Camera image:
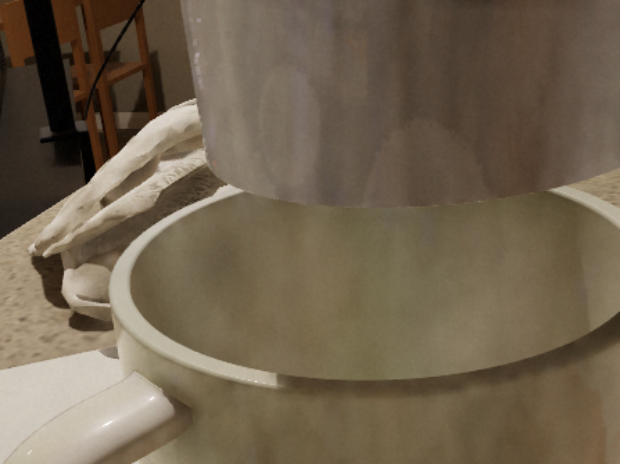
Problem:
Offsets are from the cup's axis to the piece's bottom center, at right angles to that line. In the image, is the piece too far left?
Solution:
No
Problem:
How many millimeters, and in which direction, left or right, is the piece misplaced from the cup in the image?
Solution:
8.9 mm, right
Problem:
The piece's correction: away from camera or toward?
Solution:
Away from the camera.
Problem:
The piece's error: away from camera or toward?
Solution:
Toward the camera.
